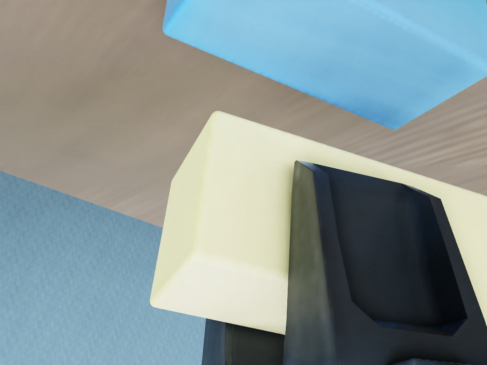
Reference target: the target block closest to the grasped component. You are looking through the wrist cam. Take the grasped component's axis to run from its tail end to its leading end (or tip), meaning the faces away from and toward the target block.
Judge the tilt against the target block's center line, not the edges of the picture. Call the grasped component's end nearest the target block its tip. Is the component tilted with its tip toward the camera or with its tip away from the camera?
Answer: It's tilted 5.0° with its tip away from the camera.
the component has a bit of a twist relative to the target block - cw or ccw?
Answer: ccw
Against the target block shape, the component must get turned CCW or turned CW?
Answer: CW
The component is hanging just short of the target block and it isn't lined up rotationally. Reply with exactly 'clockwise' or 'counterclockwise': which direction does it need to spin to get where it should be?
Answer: clockwise
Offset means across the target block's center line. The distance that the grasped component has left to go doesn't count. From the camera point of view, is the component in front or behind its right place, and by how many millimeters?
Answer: Behind, 20.6 mm
